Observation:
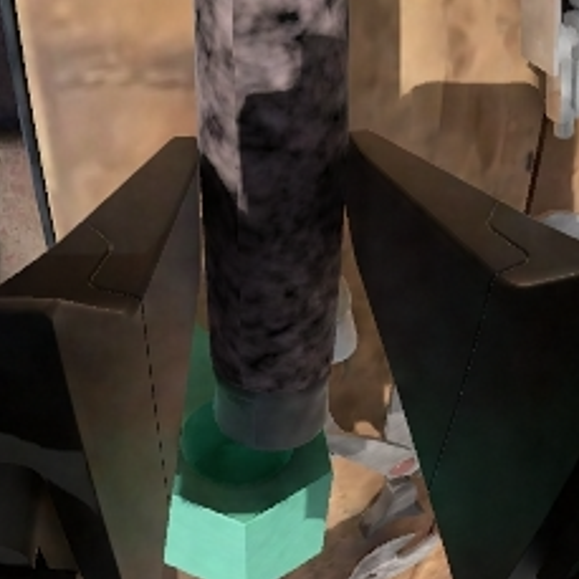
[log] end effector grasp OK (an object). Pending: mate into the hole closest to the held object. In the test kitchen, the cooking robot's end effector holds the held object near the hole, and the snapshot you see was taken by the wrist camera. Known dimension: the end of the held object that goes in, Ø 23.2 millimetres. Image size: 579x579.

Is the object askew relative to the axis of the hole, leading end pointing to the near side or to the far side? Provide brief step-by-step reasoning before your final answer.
If it were straight, the object would be seen about 38° from end-on
It's seen about 47° from end-on
Its back end leans 47 - 38 = 9° to the far side, so its leading end points to the near side
Final answer: Near side
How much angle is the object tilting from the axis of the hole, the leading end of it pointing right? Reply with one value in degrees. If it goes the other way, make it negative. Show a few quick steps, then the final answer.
Leading end at [271, 414]
50 mm back along its center line: [272, 186]
If it were straight, that would be at [272, 209]
The difference has a component of 1.7 px right
At about 6.34 px/mm, that's 1.7 / 6.34 = 0.3 mm
Its back end leans asin(0.3 / 50) = 0° that way
Final answer: 0
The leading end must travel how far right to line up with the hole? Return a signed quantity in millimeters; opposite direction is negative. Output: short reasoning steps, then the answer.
Leading end at [271, 414], hole at [237, 438]
Gap along the axis ≈ 8.3 mm
Pushed straight in, it lands at [270, 438]
Its miss has a component of 33.3 px right
Scale that way ≈ 4.88 px/mm
Offset = 33.3 / 4.88 = 6.8 mm
Final answer: -6.8
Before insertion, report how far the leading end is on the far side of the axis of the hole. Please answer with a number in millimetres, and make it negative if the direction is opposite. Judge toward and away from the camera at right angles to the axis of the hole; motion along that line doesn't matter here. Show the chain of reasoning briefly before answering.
Leading end at [271, 414], hole at [237, 438]
Gap along the axis ≈ 8.3 mm
Pushed straight in, it lands at [270, 438]
Its miss has a component of 0.5 px to the near side
Scale that way ≈ 3.79 px/mm
Offset = 0.5 / 3.79 = 0.1 mm
Final answer: -0.1
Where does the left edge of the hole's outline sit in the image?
[179, 438]
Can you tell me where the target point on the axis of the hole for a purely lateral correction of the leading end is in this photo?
[236, 414]
